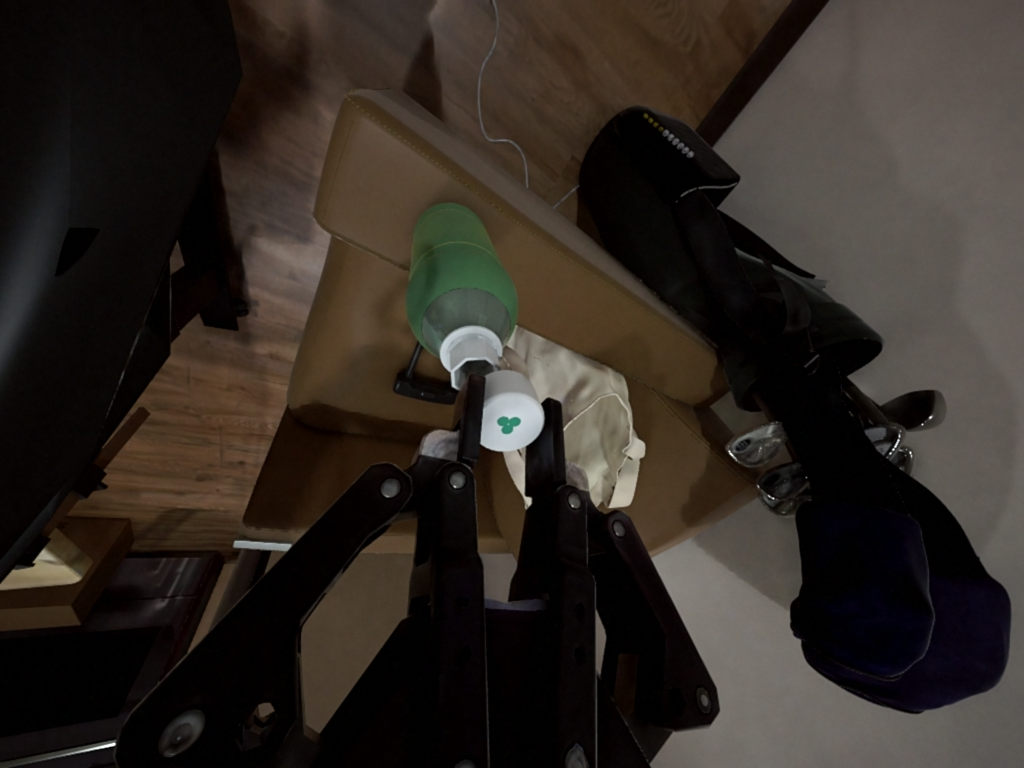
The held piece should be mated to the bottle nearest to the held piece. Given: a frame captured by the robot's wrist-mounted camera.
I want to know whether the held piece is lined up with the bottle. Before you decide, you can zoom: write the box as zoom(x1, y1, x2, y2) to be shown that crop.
zoom(410, 320, 550, 460)
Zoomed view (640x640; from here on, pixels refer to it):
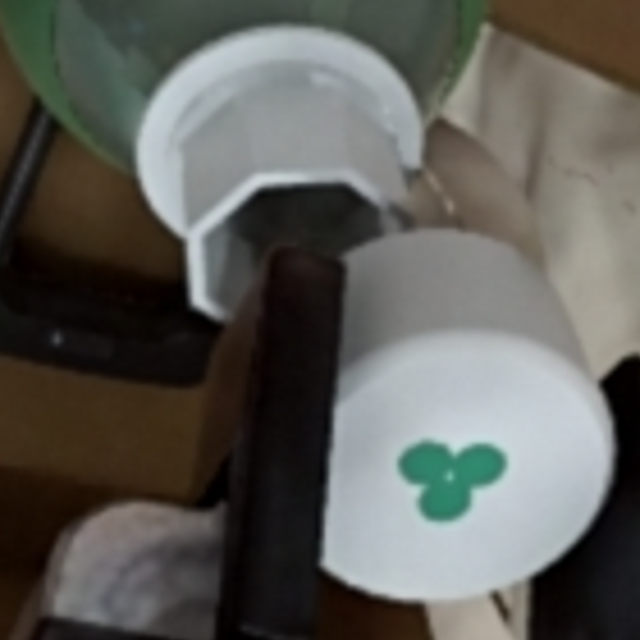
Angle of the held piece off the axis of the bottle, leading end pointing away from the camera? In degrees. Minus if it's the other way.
11.0
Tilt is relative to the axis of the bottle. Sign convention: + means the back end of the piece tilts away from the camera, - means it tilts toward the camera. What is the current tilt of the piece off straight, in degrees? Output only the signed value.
-11.0
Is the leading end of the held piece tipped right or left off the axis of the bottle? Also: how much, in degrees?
1.4 deg right
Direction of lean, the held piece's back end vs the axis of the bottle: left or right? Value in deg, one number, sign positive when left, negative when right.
1.4
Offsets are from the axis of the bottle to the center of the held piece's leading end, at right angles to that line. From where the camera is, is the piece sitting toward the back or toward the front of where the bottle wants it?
back
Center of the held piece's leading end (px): (424, 362)
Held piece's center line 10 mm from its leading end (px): (439, 422)
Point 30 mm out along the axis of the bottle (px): (345, 482)
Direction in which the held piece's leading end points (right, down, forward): [-0.16, -0.52, 0.84]
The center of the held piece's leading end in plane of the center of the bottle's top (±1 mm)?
No
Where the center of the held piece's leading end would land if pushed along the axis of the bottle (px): (399, 269)
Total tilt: 11.1 deg
